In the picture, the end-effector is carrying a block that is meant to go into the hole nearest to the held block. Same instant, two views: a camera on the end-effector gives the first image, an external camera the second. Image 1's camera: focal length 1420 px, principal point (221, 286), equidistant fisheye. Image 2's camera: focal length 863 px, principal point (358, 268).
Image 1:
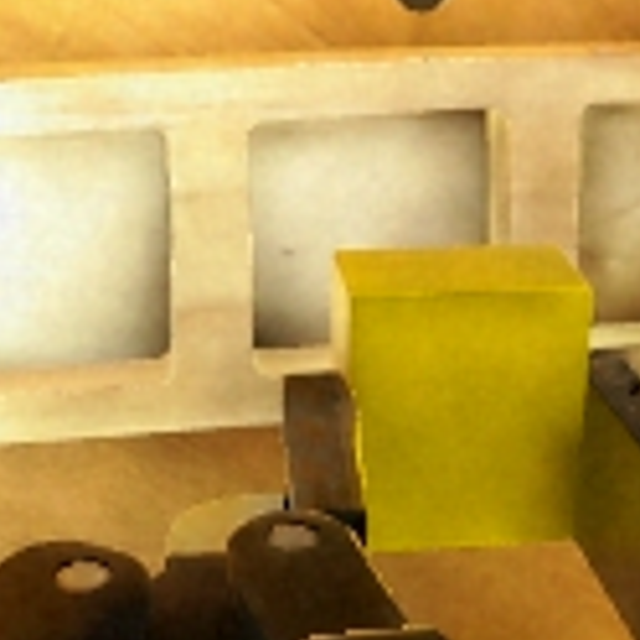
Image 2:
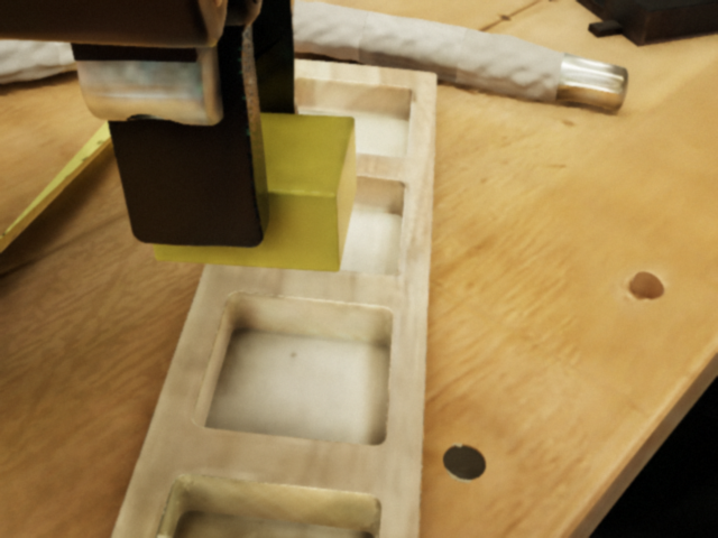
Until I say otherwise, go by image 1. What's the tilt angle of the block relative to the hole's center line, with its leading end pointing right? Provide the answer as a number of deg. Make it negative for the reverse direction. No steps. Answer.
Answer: 4.4
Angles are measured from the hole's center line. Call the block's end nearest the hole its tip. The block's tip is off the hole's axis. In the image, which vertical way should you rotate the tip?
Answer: Down
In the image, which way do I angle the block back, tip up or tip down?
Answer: Tip down
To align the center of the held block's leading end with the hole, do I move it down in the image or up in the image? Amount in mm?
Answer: 8 mm up
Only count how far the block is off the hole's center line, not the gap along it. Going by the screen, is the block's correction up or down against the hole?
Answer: The correction is up on the screen.
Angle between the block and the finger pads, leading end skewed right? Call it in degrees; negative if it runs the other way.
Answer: -0.7
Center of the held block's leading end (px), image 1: (443, 370)
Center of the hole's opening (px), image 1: (381, 242)
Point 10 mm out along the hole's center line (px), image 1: (397, 258)
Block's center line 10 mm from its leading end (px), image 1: (458, 402)
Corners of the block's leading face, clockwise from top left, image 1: (332, 248), (558, 242), (543, 481), (330, 492)
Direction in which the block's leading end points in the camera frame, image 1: [-0.04, -0.32, 0.95]
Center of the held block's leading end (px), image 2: (262, 223)
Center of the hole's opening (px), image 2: (300, 362)
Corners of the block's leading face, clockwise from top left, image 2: (195, 180), (356, 189), (340, 274), (154, 262)
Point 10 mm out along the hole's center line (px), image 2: (301, 329)
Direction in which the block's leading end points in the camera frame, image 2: [-0.01, 0.80, 0.59]
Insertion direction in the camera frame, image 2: [-0.07, 0.75, 0.66]
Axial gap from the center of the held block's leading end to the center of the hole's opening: 36 mm
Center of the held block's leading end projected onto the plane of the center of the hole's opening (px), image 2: (263, 356)
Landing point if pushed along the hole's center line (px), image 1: (378, 296)
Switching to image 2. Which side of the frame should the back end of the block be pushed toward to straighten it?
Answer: Right
